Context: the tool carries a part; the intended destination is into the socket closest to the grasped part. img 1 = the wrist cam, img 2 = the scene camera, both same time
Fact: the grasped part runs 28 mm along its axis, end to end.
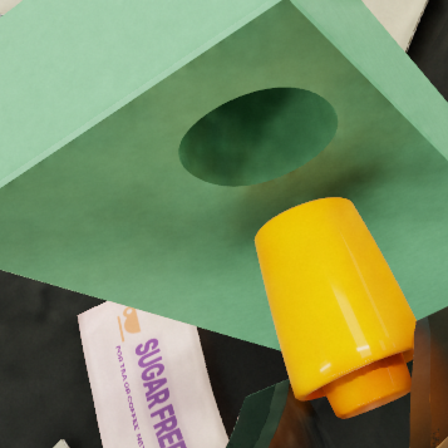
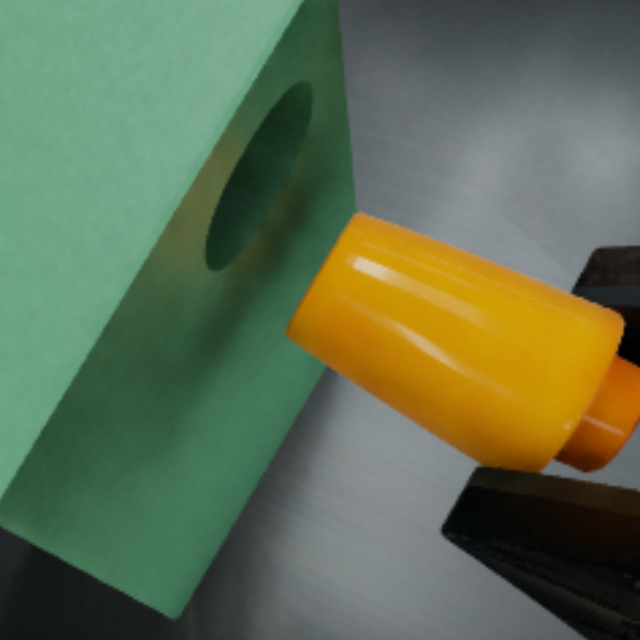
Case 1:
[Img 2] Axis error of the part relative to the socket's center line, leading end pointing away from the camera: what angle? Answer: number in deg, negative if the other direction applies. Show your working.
If it were straight, the part would be seen about 81° from end-on
It's seen about 89° from end-on
Its rear end leans 89 - 81 = 8° away from the camera, so its leading end points toward the camera
=> -8

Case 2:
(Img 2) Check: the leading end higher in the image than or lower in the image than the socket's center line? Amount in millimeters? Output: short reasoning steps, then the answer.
Leading end at (318, 272), socket at (260, 177)
Gap along the axis ≈ 6.5 mm
Pushed straight in, it lands at (255, 243)
Its miss has a component of 61.9 px down in the image
Scale that way ≈ 9.79 px/mm
Offset = 61.9 / 9.79 = 6.3 mm
=> 6.3 mm lower

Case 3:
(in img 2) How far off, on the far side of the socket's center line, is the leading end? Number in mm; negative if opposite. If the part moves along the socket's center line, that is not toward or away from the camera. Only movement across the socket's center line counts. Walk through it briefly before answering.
Img 2: leading end at (318, 272), socket at (260, 177)
Img 1: leading end at (303, 221), socket at (260, 140)
Let g be the gap along the axis, d the offset away from img 2's camera, and s the offset downward in img 2
s ≈ 6.3 mm
In img 2 it looks 8.8 mm out along the axis: 0.98 g + 0.22 d = 8.8
In img 1 it looks 2.2 mm across the axis (right is positive): 0.61 d - 0.79 s = 2.2
Solving: g = 6.3 mm, d = 11.8 mm
=> 11.8

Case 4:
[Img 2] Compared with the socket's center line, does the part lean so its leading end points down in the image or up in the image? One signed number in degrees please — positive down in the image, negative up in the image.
-3
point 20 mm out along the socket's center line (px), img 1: (303, 273)
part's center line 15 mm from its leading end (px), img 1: (341, 317)
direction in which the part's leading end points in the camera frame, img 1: [-0.35, -0.88, 0.32]
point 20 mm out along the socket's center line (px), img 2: (483, 274)
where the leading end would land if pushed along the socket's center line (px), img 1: (290, 183)

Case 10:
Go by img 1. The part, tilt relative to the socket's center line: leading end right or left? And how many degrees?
3° left

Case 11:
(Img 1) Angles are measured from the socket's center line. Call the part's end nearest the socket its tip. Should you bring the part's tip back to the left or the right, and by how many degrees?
The right, 3°
